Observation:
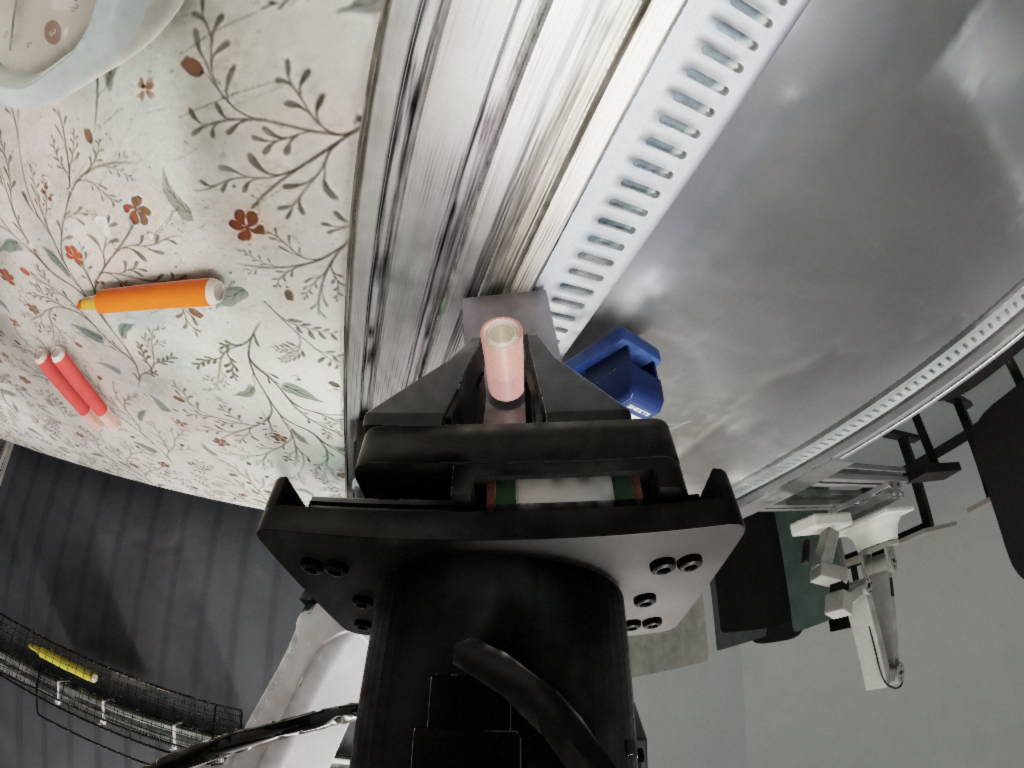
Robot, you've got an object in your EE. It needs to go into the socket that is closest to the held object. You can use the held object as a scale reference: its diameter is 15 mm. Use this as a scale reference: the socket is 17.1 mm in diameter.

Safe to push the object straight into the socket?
Yes. It's lined up and straight, so slide it straight in.
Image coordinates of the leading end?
[506, 385]
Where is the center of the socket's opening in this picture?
[506, 392]
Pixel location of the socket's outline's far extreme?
[505, 375]
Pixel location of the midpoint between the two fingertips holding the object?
[504, 350]
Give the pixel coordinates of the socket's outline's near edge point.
[507, 410]
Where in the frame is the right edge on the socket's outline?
[527, 391]
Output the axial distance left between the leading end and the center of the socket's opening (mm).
4.9 mm
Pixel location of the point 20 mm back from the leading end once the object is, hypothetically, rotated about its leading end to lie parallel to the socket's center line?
[504, 357]
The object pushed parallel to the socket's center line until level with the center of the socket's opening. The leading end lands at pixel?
[507, 392]
